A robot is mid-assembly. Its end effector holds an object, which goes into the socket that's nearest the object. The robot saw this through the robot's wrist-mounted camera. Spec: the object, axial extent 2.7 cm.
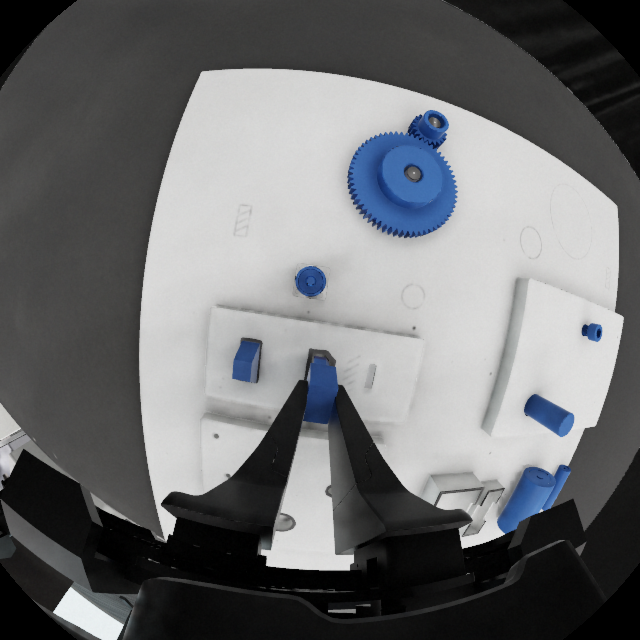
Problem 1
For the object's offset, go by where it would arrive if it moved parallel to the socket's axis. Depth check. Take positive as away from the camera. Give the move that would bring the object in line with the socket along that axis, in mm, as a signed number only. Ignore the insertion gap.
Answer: +1.6

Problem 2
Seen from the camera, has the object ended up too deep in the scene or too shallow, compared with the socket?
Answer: Too shallow

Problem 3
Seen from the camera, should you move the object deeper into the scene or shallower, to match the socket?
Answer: Deeper

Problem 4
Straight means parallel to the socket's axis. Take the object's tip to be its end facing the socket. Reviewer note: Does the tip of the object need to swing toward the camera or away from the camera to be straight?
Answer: The tip needs to swing 16.5° away from the camera.

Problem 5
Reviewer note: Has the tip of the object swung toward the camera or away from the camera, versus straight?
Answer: The tip has swung 16.5° toward the camera.

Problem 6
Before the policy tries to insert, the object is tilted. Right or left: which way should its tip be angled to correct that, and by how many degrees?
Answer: Left, 2.0 degrees

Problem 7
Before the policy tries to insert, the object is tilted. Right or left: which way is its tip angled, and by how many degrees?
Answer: Right, 2.0 degrees
